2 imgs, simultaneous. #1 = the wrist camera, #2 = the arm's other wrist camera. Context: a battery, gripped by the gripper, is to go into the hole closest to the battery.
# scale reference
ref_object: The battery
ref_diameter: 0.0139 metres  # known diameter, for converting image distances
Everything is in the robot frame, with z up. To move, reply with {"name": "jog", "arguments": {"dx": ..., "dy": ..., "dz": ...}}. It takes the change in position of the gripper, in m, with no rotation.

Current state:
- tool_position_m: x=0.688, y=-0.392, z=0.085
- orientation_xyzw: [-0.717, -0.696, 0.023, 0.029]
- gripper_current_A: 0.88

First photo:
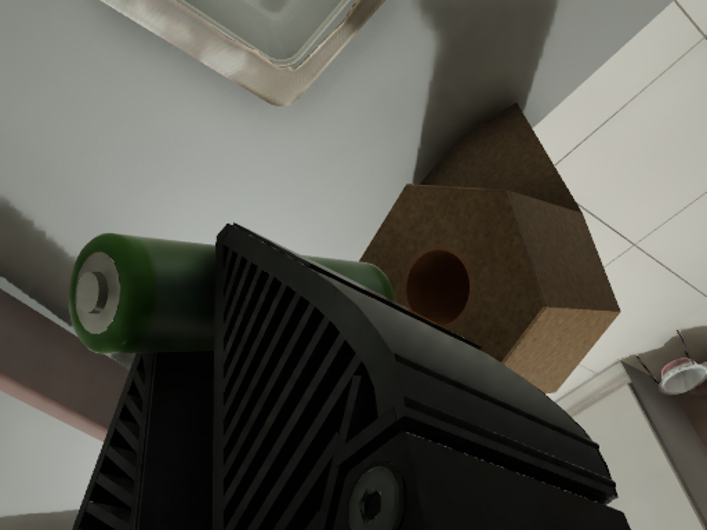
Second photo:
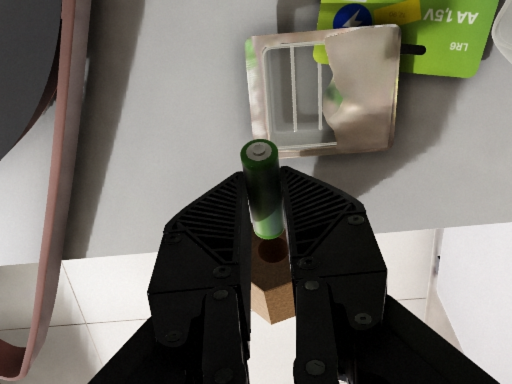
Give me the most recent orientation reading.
[-0.717, -0.696, 0.023, 0.029]
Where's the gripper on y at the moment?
-0.392
